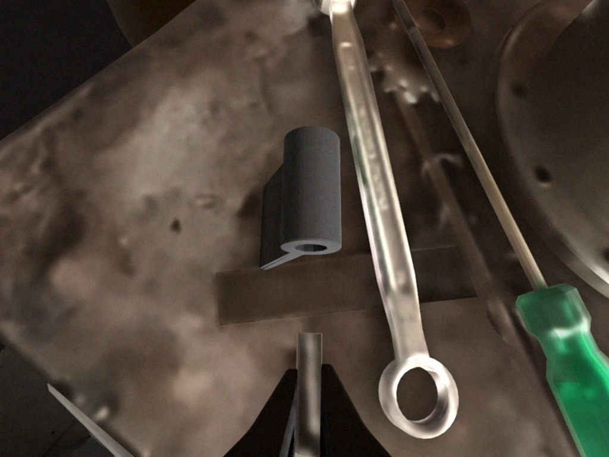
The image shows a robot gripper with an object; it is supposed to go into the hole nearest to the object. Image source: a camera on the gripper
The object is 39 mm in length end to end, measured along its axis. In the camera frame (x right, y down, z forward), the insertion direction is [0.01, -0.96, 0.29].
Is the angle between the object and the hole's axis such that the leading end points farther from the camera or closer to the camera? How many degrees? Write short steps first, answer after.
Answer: If it were straight, the object would be seen about 89° from end-on
It's seen about 91° from end-on
Its back end leans 91 - 89 = 2° farther from the camera, so its leading end points closer to the camera
=> closer, 2 degrees
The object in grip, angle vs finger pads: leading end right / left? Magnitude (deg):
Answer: left, 1 degree
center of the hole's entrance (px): x=310, y=248
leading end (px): x=309, y=333
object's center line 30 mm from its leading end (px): x=308, y=439
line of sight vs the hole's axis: 76 degrees
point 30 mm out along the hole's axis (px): x=309, y=339
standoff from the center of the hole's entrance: 28.0 mm
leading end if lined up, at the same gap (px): x=309, y=333
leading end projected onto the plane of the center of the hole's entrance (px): x=310, y=246
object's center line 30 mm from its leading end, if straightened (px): x=308, y=440
